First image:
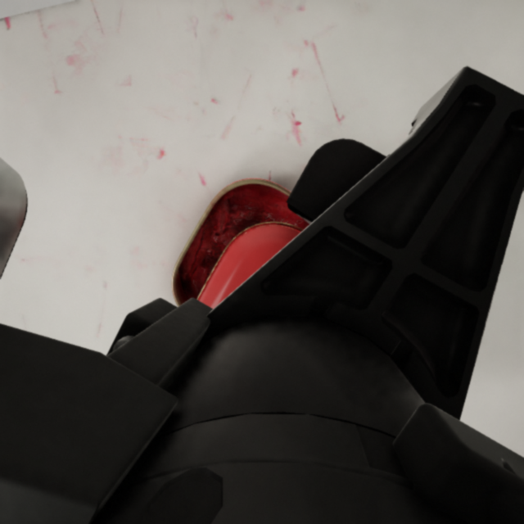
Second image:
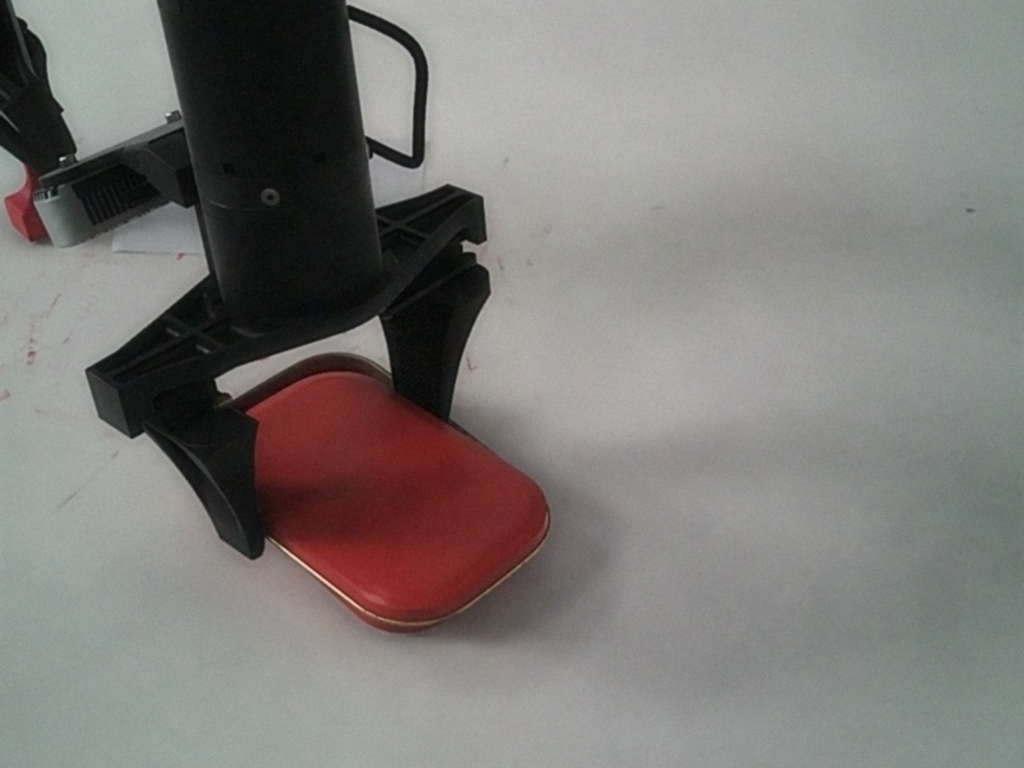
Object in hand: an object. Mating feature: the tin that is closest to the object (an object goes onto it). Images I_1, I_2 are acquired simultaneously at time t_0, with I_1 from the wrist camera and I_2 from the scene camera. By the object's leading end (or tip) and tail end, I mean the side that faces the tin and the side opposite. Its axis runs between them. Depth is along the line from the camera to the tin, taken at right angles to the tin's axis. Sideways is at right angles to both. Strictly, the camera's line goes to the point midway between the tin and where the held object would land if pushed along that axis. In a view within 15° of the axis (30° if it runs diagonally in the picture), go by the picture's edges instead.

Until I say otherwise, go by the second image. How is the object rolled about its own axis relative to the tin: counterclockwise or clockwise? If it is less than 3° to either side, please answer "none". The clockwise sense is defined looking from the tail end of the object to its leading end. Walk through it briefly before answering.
Across its leading end, its midline runs from (283, 553) to (454, 437)
Matched to the tin, that would run from (281, 551) to (456, 439)
So it's rolled about 2° counterclockwise
So: none
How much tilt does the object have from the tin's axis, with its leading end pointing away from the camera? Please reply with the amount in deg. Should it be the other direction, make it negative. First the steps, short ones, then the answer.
If it were straight, the object would be seen about 42° from end-on
It's seen about 47° from end-on
Its tail end leans 47 - 42 = 5° farther from the camera, so its leading end points closer to the camera
So: -5
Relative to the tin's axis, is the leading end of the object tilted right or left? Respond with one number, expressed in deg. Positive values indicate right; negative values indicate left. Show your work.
Leading end at (373, 492)
10 mm back along its center line: (371, 473)
If it were straight, that would be at (371, 474)
The difference has a component of 0.2 px left
At about 2.7 px/mm, that's 0.2 / 2.7 = 0.1 mm
Its tail end leans asin(0.1 / 10) = 1° that way, so its leading end points right
So: +1
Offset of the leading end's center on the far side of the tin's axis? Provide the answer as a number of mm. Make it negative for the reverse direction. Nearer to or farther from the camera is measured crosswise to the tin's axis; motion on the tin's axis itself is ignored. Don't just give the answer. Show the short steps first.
The second image: leading end at (373, 492), tin at (366, 462)
The first image: leading end at (327, 343), tin at (306, 300)
Let g be the gap along the axis, d the offset away from the second image's camera, and s the offset to the right in the second image
s ≈ 1.5 mm
In the second image it looks -11.5 mm out along the axis: 0.68 g + 0.73 d = -11.5
In the first image it looks 23.3 mm out along the axis: 0.4 g - 0.92 d + 0.03 s = 23.3
Solving: g = 7.0 mm, d = -22.2 mm
So: -22.2
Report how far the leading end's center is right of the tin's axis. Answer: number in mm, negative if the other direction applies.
+1.5
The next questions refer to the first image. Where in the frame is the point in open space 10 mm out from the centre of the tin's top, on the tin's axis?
(310, 308)
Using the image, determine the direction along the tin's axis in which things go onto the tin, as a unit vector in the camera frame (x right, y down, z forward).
[-0.02, -0.24, 0.97]
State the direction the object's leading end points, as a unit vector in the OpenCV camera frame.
[0.02, -0.17, 0.99]
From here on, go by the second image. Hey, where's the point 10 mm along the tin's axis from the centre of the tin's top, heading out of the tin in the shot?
(364, 445)
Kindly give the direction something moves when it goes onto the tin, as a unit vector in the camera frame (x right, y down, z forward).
[-0.01, 0.72, 0.69]
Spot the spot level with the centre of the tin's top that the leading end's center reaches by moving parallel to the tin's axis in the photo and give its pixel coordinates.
(374, 504)
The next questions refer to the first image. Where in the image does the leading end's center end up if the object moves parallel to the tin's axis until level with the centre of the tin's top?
(324, 336)
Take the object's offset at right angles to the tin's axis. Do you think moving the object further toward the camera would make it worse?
No
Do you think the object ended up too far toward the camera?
No
